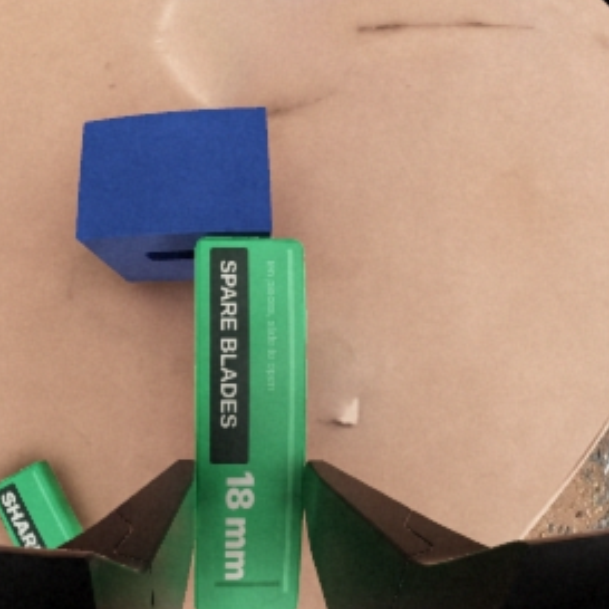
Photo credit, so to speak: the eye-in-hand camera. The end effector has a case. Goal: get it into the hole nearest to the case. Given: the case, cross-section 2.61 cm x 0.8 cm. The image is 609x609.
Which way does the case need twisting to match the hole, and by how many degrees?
Counterclockwise, 6°

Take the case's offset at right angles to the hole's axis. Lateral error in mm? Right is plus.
14 mm

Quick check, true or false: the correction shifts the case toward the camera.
False

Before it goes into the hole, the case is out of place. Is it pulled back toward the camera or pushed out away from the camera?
Pulled back
